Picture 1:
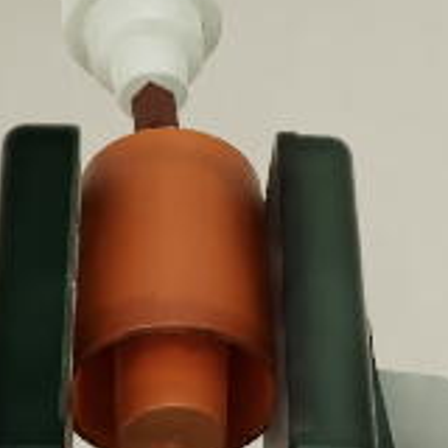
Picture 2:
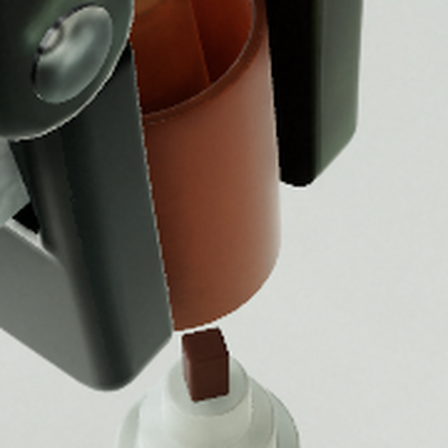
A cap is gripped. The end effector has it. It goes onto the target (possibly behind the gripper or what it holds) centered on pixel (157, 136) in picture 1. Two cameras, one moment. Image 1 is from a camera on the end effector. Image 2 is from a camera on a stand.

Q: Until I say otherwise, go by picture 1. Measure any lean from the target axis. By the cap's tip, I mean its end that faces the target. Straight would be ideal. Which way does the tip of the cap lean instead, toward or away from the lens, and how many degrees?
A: Away from the lens, 3.6°
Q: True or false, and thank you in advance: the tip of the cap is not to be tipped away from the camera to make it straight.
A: True
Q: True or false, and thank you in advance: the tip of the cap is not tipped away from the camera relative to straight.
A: False
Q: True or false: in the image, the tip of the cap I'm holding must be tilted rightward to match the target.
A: False
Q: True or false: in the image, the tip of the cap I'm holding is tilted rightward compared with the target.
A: True
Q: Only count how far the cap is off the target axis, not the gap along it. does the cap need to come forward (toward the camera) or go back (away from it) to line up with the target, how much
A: back, 3.4 mm
